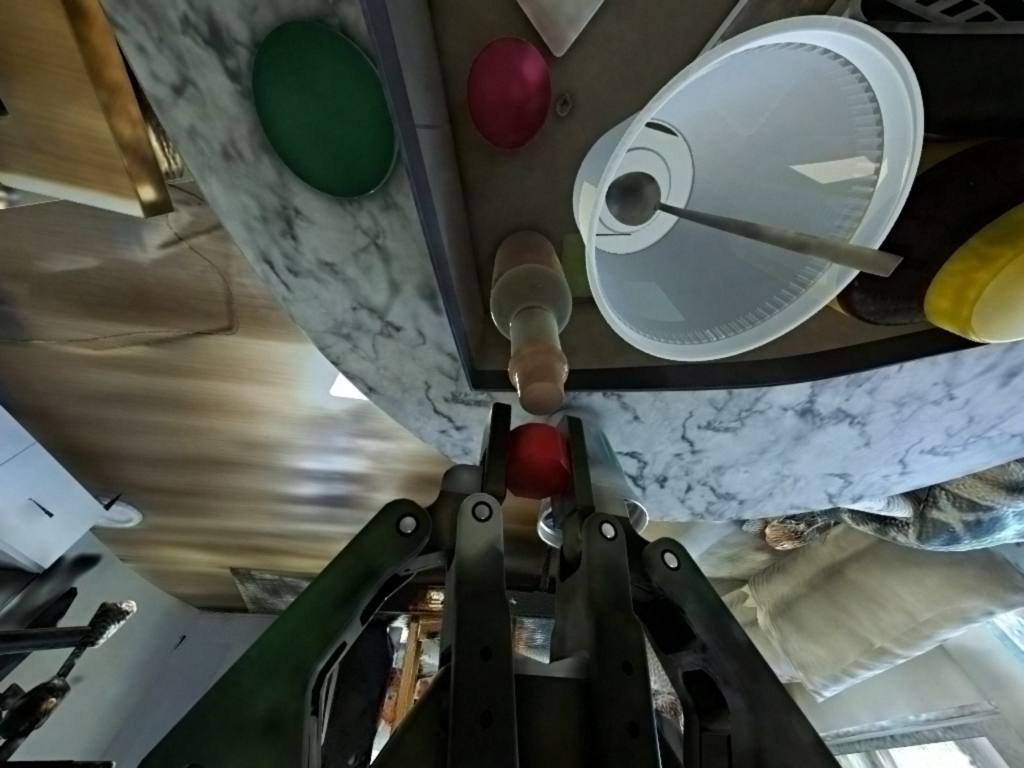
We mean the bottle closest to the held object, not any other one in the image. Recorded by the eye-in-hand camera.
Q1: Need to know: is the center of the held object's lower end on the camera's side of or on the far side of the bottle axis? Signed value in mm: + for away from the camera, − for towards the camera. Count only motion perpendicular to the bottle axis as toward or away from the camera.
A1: 9.1

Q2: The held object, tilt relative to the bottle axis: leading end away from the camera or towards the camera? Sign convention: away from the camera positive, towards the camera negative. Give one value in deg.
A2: 1

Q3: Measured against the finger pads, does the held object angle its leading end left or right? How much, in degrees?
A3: 0 deg
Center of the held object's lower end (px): [534, 446]
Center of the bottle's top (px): [541, 399]
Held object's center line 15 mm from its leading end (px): [536, 479]
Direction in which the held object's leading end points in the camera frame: [0.00, -0.60, 0.80]

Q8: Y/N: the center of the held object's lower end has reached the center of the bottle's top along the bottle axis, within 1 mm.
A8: No
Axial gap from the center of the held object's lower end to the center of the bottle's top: 15.6 mm
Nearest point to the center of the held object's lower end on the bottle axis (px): [544, 427]
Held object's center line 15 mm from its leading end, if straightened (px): [536, 479]
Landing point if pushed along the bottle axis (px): [532, 417]
